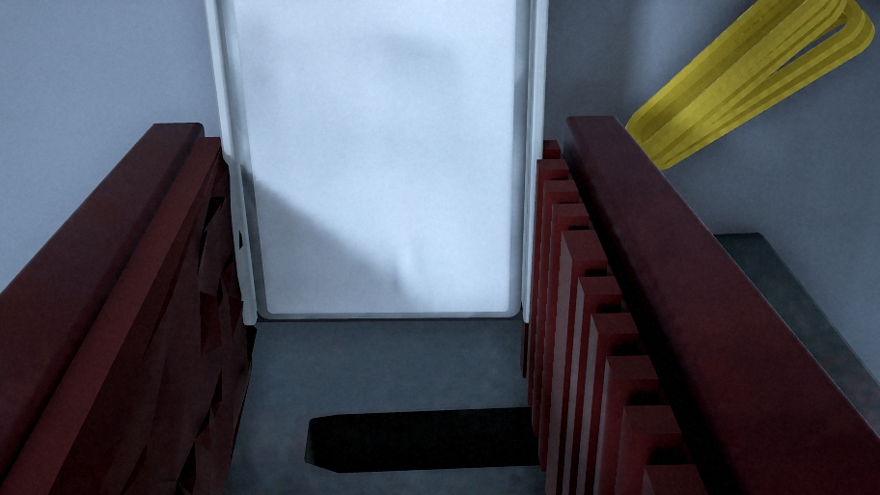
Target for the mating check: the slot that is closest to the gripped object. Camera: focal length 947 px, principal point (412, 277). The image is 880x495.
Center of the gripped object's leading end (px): (389, 319)
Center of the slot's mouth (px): (463, 437)
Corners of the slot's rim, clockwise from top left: (309, 415), (612, 403), (632, 461), (302, 474)
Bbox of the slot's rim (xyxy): [302, 403, 632, 474]
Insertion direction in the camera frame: [0.04, 0.88, 0.47]
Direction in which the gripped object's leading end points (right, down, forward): [0.03, 0.89, 0.46]
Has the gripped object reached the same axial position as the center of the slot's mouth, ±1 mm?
No
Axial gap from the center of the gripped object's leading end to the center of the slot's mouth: 12.2 mm
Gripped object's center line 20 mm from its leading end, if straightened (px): (376, 77)
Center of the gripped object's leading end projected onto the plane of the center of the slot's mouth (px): (396, 439)
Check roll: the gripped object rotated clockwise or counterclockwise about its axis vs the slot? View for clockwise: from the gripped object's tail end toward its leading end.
Clockwise
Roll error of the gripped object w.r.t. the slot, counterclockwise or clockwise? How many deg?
Clockwise, 2 degrees
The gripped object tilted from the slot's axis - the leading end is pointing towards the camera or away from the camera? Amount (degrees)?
Towards, 1 degree
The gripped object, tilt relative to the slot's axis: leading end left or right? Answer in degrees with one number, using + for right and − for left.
-1
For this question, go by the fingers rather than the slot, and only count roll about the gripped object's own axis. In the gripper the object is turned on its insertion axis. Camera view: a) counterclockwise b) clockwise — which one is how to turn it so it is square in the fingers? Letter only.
a
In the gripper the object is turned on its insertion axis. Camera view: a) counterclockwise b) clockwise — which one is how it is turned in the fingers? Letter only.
b
